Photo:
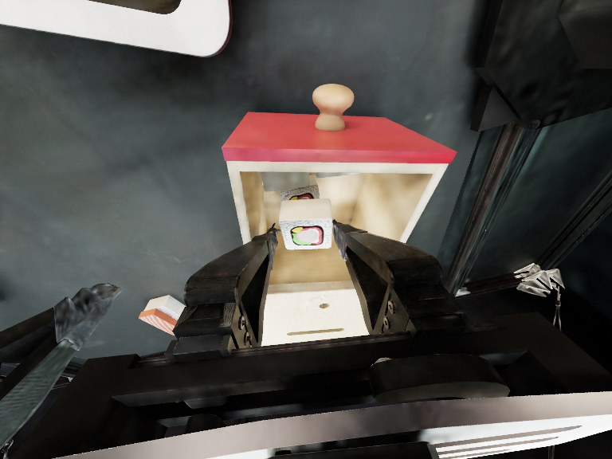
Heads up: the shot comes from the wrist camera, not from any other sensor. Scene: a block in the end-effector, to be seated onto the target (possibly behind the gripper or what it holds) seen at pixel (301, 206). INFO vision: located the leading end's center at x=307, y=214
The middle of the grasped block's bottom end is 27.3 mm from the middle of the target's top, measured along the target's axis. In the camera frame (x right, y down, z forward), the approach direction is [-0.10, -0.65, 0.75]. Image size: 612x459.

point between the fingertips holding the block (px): x=306, y=228
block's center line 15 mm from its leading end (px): x=307, y=229
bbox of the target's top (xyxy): [277, 184, 323, 224]
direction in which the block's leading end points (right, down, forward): [0.00, -0.81, 0.59]
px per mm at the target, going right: 1.0
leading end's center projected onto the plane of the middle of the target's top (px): x=304, y=197
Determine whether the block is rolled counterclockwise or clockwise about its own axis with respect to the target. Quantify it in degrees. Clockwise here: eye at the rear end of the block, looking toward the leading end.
6° clockwise
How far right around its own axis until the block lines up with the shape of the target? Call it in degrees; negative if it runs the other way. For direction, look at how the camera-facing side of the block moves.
-6
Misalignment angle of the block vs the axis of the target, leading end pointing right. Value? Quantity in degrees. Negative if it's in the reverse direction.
+7
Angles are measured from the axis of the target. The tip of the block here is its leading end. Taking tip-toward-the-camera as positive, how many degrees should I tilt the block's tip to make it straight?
-12 degrees
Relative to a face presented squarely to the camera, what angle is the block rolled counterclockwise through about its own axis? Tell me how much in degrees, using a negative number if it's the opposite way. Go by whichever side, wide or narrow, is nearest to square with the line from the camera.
+4
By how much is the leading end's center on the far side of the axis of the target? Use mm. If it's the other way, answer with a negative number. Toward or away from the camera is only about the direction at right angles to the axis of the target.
-9
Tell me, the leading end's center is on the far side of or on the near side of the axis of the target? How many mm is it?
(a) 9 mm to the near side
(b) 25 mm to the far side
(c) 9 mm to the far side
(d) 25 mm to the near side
a
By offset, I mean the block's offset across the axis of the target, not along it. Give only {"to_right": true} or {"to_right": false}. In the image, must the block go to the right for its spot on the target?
{"to_right": false}
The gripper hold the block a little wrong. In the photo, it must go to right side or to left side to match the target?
Left side
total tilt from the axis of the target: 14°
